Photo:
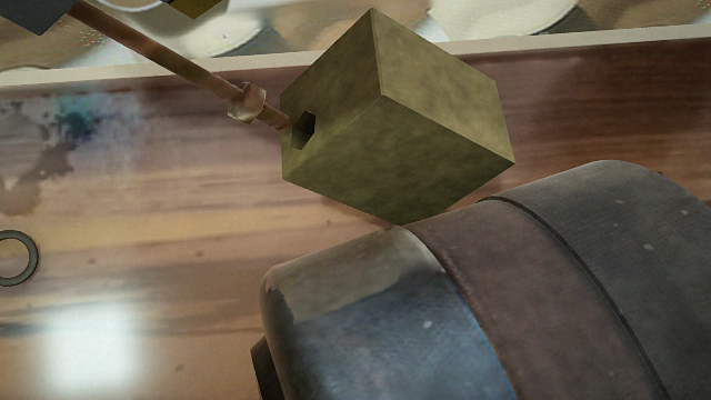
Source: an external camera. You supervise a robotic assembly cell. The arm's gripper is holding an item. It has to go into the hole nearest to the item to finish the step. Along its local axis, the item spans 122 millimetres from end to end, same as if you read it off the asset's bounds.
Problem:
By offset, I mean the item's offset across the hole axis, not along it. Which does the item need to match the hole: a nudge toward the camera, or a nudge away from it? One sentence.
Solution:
It needs a nudge toward the camera.

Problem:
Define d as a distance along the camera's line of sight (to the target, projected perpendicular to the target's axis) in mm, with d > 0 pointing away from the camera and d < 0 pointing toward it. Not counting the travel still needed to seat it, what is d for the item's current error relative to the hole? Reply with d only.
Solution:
6.1

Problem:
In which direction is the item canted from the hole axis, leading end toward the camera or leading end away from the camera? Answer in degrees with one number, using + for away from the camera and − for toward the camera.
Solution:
0
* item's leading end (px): (285, 124)
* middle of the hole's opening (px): (303, 130)
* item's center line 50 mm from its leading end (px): (109, 26)
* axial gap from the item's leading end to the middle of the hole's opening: 2.1 mm
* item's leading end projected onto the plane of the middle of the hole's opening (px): (291, 127)
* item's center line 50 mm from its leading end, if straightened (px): (102, 42)
